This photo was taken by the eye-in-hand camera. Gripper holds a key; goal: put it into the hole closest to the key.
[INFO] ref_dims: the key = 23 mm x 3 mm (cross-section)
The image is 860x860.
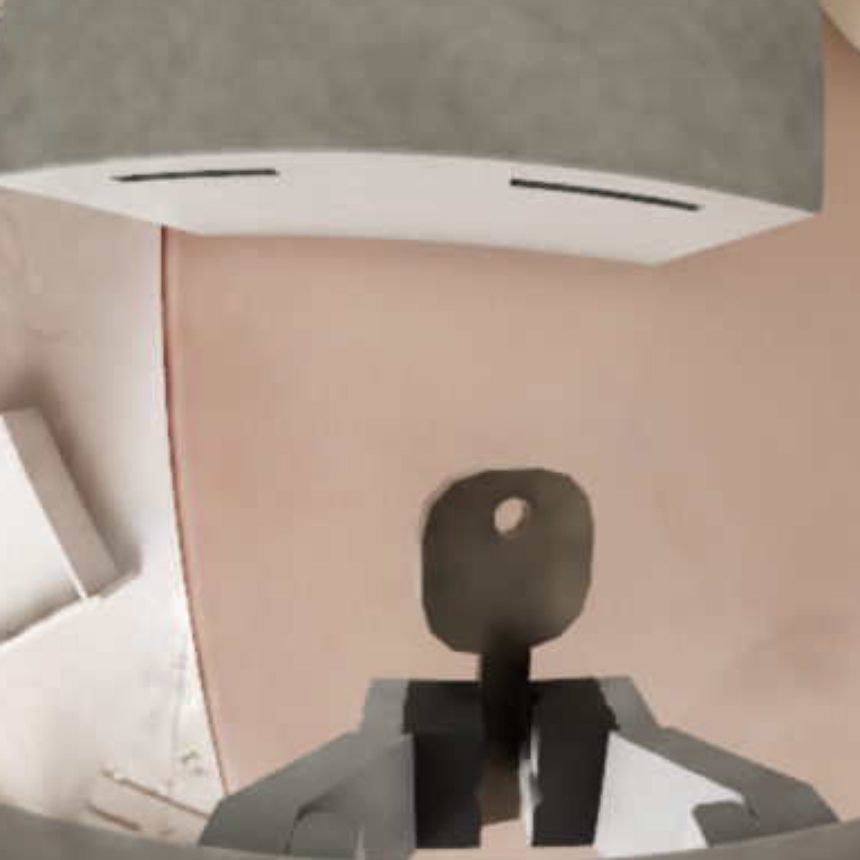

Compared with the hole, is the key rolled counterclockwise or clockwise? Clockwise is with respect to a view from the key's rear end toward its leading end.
Clockwise

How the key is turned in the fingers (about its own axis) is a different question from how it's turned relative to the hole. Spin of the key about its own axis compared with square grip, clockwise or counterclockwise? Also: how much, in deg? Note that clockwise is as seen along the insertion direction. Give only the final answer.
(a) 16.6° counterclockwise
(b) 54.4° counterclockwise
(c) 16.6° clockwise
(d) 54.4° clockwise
c

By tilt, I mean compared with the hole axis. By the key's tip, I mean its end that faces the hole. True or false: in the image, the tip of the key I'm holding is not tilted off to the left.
False

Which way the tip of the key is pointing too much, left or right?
It points too much to the left.

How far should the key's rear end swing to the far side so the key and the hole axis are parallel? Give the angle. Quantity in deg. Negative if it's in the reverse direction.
2.4

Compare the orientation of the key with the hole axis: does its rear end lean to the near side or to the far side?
Near side

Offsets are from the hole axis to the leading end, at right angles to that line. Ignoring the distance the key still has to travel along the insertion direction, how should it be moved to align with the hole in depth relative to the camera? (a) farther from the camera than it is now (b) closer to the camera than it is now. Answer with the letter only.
a

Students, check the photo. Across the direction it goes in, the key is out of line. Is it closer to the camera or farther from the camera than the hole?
Closer

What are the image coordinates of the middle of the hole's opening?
(608, 194)

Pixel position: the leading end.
(509, 467)

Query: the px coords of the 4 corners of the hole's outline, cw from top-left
(510, 178), (707, 206), (696, 211), (509, 185)

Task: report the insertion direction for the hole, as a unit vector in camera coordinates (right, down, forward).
[0.09, -0.97, -0.23]

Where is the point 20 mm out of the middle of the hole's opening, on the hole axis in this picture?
(594, 353)

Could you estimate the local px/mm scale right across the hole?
8.1

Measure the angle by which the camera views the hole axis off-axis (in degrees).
77.6°

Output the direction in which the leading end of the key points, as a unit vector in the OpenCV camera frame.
[0.01, -0.98, -0.18]

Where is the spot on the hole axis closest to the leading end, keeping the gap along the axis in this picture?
(580, 471)

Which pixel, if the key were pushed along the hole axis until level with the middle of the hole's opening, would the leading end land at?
(536, 182)
